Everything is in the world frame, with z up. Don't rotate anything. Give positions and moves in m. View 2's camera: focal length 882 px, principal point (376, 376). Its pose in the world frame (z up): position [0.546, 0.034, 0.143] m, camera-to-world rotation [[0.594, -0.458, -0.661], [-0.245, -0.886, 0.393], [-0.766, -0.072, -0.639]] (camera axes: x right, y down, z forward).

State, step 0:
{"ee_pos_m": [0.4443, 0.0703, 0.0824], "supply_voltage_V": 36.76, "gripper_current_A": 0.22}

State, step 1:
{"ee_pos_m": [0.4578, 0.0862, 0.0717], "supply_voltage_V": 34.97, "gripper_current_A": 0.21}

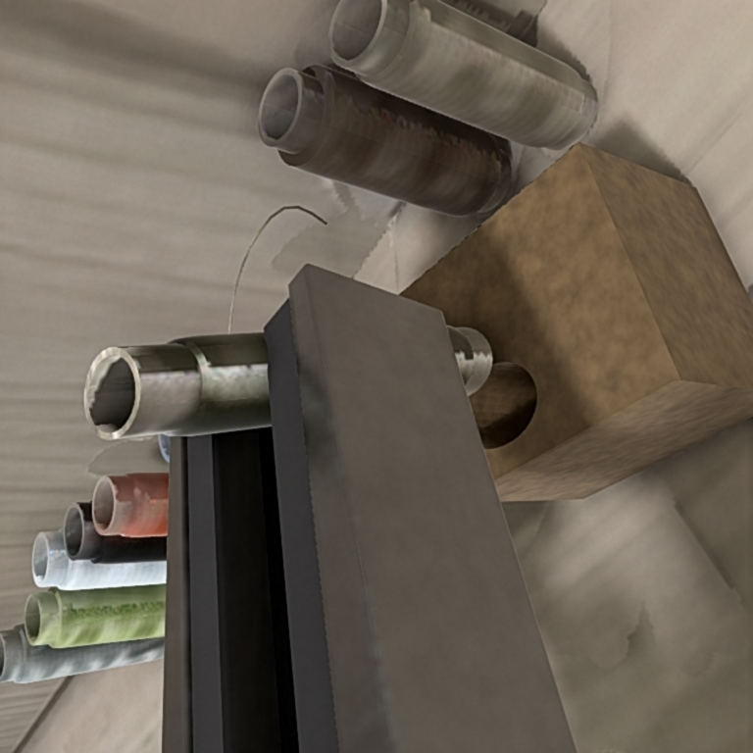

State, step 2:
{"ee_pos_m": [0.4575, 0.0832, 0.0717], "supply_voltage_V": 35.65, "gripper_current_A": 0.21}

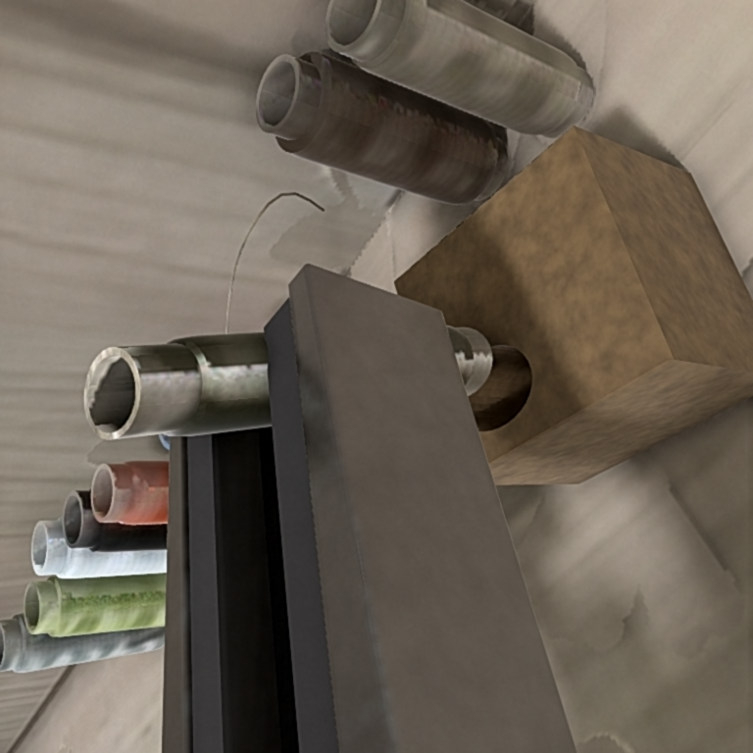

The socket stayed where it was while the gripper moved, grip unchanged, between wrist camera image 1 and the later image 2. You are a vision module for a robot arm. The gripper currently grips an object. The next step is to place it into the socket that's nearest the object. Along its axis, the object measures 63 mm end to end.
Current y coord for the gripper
0.0832
